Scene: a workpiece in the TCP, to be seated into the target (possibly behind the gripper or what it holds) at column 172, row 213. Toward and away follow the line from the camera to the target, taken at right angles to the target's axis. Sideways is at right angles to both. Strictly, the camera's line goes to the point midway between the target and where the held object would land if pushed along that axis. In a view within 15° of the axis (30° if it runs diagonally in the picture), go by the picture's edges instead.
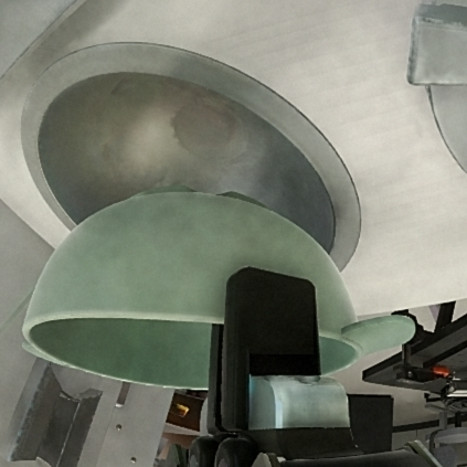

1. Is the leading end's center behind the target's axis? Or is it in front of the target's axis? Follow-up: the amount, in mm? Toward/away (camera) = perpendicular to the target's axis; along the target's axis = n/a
8.3 mm in front
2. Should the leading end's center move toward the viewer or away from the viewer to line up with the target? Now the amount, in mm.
8.3 mm away
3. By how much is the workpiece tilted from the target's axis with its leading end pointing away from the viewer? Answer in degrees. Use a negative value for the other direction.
-1
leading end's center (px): (198,236)
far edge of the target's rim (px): (150,276)
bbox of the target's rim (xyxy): [37, 73, 333, 296]
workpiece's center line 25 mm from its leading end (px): (195,291)
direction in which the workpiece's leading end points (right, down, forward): [-0.07, -0.75, 0.65]
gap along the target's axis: 10.6 mm
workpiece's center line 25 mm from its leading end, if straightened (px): (179,287)
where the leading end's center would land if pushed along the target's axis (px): (205,217)
